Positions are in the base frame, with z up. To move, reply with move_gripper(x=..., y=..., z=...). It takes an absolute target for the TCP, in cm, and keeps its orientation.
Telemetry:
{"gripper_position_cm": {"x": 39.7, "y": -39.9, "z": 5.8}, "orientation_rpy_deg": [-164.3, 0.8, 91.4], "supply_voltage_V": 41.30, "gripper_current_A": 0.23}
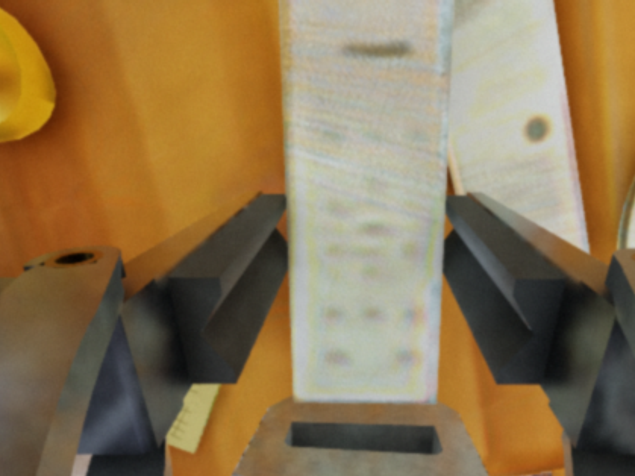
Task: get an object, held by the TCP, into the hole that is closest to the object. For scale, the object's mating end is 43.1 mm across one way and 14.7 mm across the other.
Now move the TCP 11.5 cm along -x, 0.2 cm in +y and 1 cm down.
move_gripper(x=28.2, y=-39.7, z=4.8)
